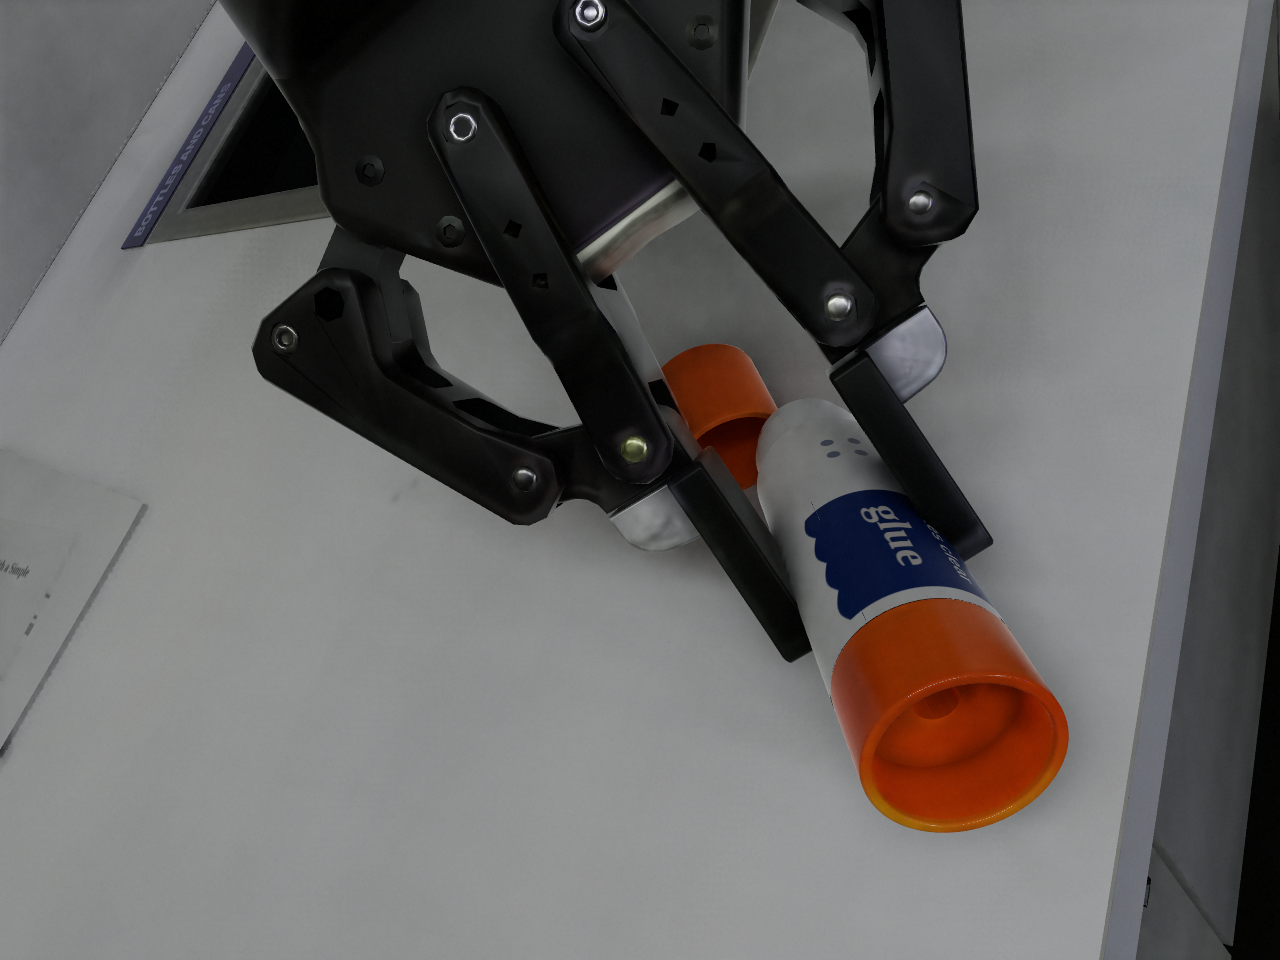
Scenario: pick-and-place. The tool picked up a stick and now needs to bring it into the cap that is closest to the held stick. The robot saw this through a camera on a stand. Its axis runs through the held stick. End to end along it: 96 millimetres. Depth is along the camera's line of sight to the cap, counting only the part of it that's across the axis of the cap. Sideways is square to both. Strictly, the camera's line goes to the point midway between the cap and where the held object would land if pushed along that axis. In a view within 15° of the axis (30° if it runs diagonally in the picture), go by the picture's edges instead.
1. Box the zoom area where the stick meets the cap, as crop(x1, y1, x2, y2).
crop(410, 240, 1090, 920)
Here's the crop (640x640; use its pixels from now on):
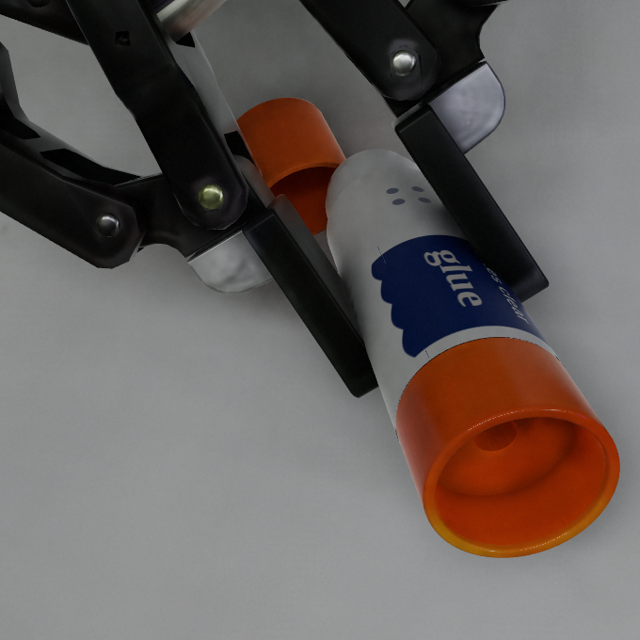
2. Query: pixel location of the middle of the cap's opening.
[304, 203]
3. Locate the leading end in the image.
[372, 191]
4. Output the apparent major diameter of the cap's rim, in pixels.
103 px
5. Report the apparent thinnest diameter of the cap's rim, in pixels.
63 px
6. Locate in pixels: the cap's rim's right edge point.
[351, 180]
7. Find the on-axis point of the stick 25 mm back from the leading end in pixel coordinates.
[398, 242]
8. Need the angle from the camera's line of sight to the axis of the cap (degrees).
52°
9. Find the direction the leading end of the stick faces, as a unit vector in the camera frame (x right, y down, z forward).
[-0.06, -0.45, 0.89]
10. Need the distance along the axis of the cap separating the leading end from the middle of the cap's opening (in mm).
6.9 mm
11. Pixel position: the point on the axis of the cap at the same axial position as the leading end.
[314, 224]
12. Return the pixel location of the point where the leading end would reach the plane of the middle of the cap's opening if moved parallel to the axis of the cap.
[361, 170]
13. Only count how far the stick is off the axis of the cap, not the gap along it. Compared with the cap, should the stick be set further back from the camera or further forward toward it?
Further back
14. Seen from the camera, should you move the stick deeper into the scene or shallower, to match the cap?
Deeper
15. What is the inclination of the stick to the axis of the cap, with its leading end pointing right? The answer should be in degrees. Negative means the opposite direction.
2
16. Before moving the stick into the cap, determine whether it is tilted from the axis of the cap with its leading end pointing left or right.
right
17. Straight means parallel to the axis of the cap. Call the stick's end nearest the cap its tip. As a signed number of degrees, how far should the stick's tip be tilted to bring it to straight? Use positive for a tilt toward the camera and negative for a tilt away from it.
+25°
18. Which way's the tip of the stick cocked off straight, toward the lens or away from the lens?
Away
